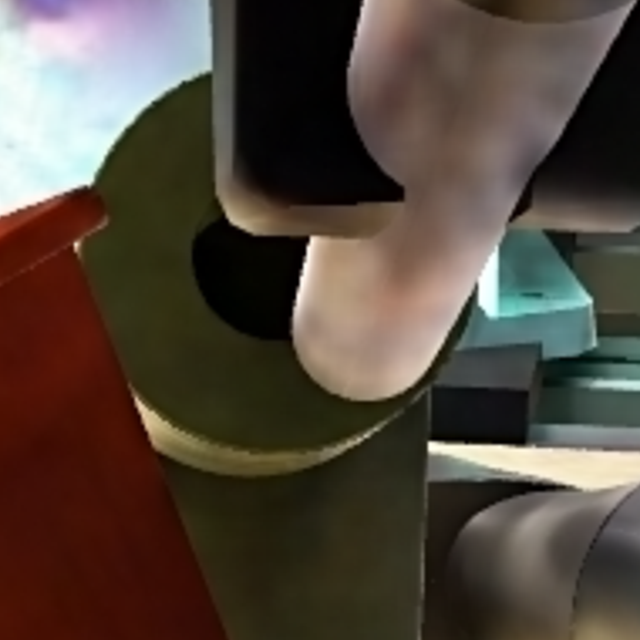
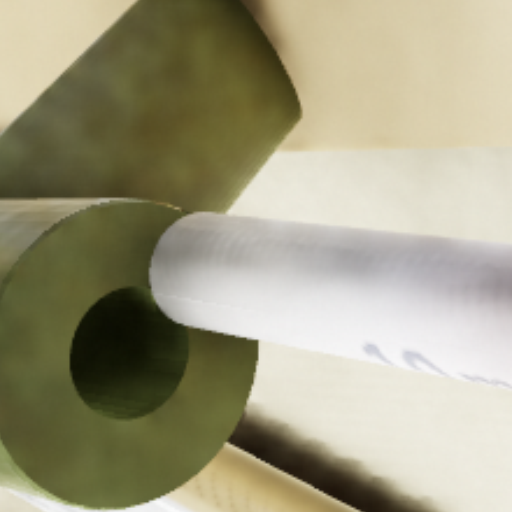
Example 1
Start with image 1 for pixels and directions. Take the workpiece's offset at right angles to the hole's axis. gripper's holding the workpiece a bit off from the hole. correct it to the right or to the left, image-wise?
to the left
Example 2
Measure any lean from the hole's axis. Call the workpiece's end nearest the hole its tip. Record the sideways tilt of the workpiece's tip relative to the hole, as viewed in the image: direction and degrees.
Right, 2°
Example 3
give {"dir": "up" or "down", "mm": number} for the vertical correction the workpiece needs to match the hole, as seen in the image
{"dir": "up", "mm": 5}
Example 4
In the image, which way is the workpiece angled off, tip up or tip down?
Tip down
